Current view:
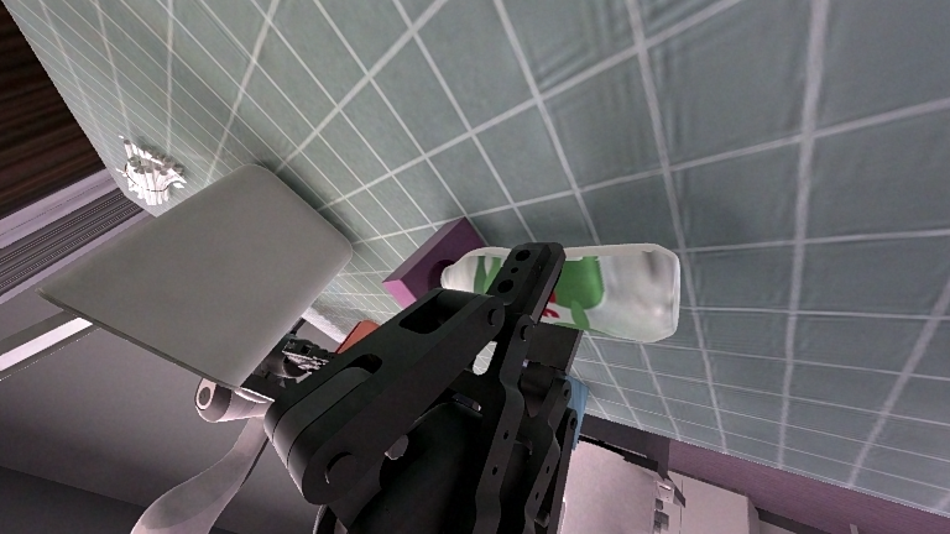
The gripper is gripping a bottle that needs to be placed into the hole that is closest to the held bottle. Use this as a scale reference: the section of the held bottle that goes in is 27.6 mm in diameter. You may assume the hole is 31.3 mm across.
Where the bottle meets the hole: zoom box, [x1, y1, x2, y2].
[380, 150, 590, 360]
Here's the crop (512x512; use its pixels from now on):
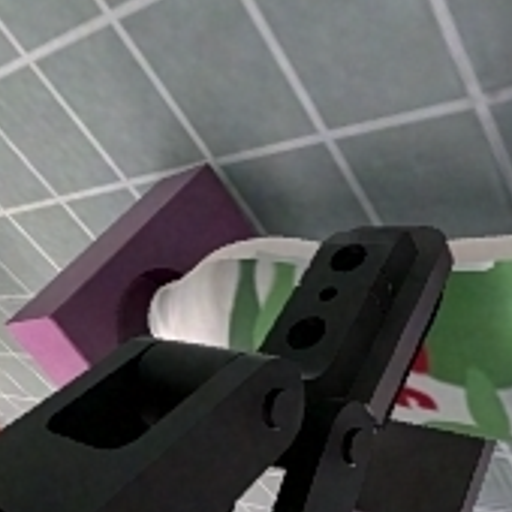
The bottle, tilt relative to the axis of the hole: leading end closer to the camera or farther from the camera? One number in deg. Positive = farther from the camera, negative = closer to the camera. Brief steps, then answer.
Leading end at (170, 315)
50 mm back along its center line: (337, 326)
If it were straight, that would be at (319, 296)
The difference has a component of 17.0 px farther from the camera
At about 3.0 px/mm, that's 17.0 / 3.0 = 5.7 mm
Its tail end leans asin(5.7 / 50) = 7° that way, so its leading end points closer to the camera
So: -7
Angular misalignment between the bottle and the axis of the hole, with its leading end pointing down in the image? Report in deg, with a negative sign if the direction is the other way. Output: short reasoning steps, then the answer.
Leading end at (170, 315)
50 mm back along its center line: (337, 326)
If it were straight, that would be at (319, 296)
The difference has a component of 32.3 px down in the image
At about 4.75 px/mm, that's 32.3 / 4.75 = 6.8 mm
Its tail end leans asin(6.8 / 50) = 8° that way, so its leading end points up in the image
So: -8
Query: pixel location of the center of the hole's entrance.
(166, 327)
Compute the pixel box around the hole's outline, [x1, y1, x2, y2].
[116, 267, 211, 387]
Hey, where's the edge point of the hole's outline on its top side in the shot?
(159, 267)
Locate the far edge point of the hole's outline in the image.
(211, 321)
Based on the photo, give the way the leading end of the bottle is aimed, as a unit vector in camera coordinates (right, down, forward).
[-0.77, -0.02, 0.64]
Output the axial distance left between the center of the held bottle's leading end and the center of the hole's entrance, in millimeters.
1.7
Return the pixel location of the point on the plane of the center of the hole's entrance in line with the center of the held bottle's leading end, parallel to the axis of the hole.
(166, 316)
